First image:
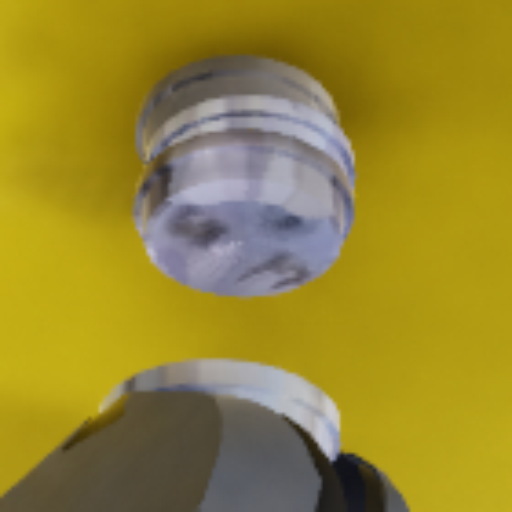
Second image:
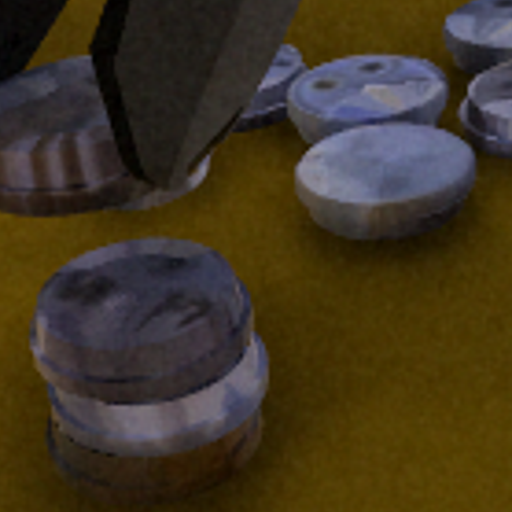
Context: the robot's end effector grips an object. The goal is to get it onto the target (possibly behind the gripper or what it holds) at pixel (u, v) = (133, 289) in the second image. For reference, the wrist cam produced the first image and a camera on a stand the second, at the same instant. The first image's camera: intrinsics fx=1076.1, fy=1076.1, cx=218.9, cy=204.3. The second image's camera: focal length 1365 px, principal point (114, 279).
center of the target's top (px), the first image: (243, 242)
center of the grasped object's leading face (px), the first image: (218, 418)
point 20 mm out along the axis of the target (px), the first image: (242, 396)
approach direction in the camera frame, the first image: [0.02, -0.78, 0.62]
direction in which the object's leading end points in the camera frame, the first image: [0.03, -0.78, 0.63]
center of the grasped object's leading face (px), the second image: (84, 157)
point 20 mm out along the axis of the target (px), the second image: (103, 132)
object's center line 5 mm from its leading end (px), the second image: (75, 113)
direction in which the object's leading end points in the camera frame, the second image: [0.18, 0.84, 0.51]
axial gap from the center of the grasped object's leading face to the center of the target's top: 20.0 mm
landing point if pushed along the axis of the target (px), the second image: (117, 317)
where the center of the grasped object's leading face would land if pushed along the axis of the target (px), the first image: (222, 266)

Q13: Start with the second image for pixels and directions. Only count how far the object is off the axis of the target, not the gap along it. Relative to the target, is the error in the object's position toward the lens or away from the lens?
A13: Toward the lens

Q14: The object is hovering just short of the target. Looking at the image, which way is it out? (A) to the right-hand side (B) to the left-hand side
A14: B

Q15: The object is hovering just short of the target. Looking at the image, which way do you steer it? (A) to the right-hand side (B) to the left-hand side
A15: A
